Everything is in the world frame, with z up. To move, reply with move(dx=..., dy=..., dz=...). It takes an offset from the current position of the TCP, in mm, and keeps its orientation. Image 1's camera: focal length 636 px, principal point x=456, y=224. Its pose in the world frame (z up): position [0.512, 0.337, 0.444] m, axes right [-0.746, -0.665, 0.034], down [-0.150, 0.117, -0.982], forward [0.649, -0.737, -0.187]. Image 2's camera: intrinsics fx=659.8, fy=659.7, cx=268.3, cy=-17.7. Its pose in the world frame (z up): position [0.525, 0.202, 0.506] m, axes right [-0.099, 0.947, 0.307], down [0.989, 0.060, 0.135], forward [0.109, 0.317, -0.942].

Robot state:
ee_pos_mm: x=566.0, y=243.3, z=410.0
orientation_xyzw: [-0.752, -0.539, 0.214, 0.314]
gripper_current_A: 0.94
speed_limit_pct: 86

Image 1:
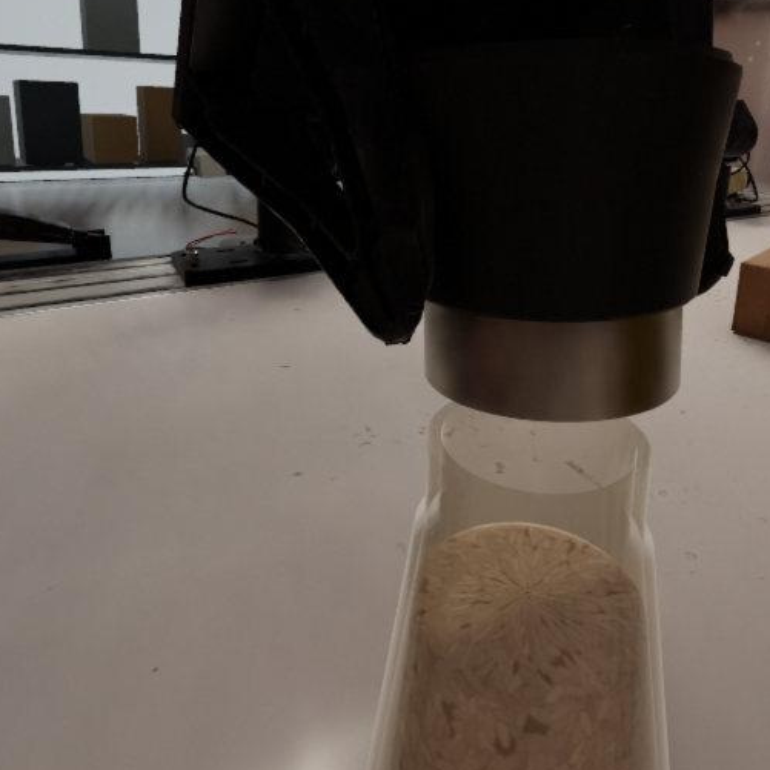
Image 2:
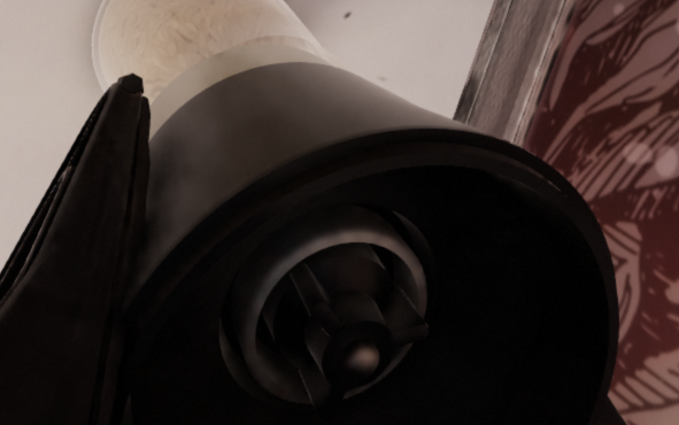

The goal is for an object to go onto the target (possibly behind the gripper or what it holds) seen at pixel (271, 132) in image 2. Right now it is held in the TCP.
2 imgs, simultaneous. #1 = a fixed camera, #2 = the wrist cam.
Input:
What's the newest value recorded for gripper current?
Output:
0.94 A
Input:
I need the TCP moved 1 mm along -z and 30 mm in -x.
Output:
move(dx=-30.0, dy=0.0, dz=-1.0)
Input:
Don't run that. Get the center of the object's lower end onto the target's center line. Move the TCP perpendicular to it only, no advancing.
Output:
move(dx=-2.5, dy=6.4, dz=0.0)
